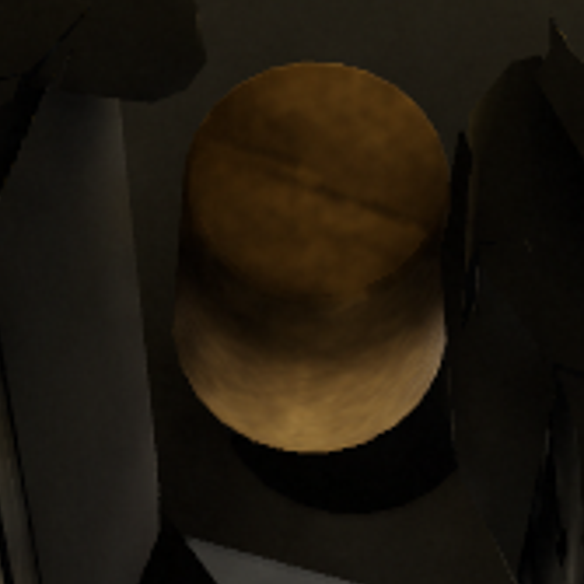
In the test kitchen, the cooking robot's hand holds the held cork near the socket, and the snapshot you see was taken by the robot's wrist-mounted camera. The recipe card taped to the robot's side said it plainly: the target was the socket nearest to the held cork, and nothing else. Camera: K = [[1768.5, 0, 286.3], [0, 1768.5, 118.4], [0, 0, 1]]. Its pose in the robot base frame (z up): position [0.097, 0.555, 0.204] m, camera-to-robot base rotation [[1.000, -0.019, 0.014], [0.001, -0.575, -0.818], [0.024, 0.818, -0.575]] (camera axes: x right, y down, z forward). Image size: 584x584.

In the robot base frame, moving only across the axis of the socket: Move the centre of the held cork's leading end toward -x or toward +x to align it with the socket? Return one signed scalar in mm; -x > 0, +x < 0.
-3.7

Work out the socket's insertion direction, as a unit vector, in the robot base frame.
[0.00, -1.00, 0.00]

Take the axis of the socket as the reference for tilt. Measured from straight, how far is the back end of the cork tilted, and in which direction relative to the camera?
11°, toward the camera

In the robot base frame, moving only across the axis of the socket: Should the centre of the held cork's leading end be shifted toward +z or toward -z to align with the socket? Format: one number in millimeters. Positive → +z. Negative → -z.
0.1

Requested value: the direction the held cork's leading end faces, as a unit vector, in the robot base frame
[0.00, -0.98, -0.18]

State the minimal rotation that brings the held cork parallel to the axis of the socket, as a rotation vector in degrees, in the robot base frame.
[-11, 0, 0]

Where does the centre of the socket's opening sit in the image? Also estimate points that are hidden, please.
(350, 388)

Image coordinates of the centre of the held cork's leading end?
(310, 319)

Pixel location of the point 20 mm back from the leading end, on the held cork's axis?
(314, 233)

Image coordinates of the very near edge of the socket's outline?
(345, 514)

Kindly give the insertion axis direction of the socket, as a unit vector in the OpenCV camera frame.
[0.00, 0.58, 0.82]

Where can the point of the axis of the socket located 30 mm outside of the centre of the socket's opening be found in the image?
(362, 206)

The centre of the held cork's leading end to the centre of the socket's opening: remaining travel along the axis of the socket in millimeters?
12.5 mm

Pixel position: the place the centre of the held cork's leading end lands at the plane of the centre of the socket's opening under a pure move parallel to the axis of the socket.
(308, 387)

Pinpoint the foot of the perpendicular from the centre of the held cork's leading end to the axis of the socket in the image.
(355, 320)
